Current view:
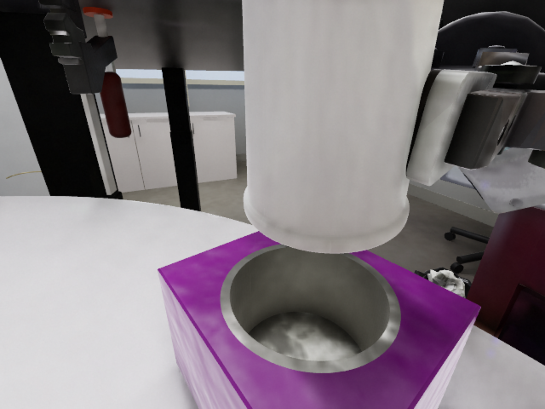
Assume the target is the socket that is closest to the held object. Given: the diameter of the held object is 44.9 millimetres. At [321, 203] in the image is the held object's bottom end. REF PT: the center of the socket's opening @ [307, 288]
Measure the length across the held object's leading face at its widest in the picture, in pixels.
161 px
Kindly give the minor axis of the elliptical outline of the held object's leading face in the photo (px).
87 px
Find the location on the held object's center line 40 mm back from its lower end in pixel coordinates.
[331, 41]
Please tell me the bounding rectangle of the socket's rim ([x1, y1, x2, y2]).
[229, 246, 389, 360]
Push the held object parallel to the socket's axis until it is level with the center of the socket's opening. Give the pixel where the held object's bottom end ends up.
[314, 281]
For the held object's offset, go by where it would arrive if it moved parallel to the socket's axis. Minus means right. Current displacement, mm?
-2 mm
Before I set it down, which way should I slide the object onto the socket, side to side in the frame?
Left
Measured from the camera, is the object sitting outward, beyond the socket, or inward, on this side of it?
Outward
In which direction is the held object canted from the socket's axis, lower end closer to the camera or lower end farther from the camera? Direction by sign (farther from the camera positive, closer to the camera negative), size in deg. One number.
9.6
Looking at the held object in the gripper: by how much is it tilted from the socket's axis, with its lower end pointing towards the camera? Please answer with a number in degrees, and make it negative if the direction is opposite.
-9.6
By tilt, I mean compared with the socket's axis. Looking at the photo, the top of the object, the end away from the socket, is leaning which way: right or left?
left
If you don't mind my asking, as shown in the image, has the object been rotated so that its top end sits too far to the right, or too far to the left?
Its top end sits 1.6° too far to the left.
